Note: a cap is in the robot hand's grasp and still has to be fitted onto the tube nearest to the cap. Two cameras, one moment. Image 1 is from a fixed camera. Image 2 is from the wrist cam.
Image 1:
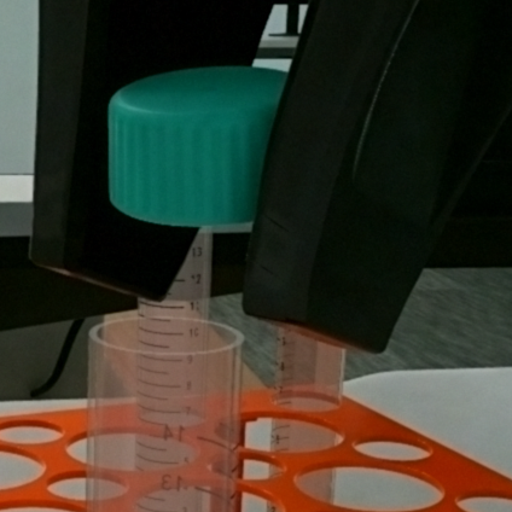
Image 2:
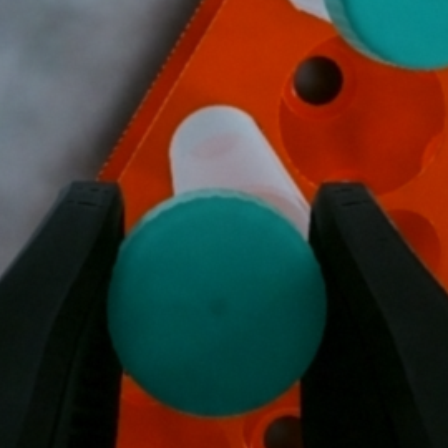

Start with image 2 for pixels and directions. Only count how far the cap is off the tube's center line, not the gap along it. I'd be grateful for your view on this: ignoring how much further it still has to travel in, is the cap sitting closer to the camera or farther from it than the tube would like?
closer
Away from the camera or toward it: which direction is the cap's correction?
Away from the camera.
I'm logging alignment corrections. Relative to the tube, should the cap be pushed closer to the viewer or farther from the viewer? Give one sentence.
It should be pushed farther from the viewer.
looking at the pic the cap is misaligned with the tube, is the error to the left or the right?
to the left
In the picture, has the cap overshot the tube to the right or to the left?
It has overshot to the left.
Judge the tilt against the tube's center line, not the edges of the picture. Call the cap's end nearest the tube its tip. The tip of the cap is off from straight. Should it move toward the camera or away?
toward
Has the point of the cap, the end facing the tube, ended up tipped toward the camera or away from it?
Away from it
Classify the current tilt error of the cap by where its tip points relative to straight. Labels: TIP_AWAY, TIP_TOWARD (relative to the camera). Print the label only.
TIP_AWAY
